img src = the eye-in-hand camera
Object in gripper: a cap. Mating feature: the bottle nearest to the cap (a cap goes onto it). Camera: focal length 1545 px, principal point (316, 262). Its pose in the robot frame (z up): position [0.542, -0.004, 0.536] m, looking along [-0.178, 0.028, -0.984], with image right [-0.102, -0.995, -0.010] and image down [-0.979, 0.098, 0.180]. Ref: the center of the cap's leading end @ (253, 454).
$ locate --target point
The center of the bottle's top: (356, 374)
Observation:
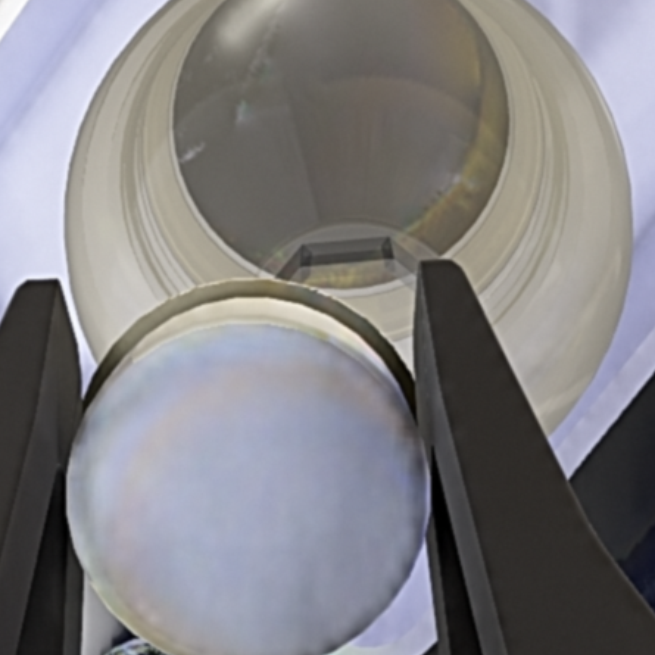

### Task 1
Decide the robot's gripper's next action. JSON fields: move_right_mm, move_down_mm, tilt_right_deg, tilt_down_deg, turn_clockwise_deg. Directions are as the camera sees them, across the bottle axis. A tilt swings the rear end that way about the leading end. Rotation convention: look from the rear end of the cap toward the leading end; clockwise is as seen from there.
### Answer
{"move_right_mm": 9.9, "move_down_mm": -2.2, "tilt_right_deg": -2, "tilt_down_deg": 6, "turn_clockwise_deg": 0}
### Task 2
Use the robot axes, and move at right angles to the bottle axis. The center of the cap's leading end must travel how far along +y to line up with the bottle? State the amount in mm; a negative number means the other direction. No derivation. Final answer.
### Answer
-10.0
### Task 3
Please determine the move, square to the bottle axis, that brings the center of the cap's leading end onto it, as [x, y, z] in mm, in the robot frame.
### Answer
[1.1, -10.0, 0.0]
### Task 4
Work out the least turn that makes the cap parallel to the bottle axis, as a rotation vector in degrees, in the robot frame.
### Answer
[-2, -6, 0]
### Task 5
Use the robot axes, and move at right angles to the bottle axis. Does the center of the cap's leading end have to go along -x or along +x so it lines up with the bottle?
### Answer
+x
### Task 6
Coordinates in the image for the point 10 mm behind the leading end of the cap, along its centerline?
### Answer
(250, 478)
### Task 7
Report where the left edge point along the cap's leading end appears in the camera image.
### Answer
(74, 455)
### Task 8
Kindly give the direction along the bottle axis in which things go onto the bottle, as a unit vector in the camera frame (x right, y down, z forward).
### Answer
[0.01, -0.18, 0.98]
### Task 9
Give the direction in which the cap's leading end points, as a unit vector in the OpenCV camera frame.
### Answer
[-0.02, -0.07, 1.00]
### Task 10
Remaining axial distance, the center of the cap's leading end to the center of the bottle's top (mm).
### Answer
Can't tell exactly when looking along the axis: probably 8 to 26 mm. A look from the side would help.
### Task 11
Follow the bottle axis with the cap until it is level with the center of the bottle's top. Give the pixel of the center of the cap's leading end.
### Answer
(263, 393)
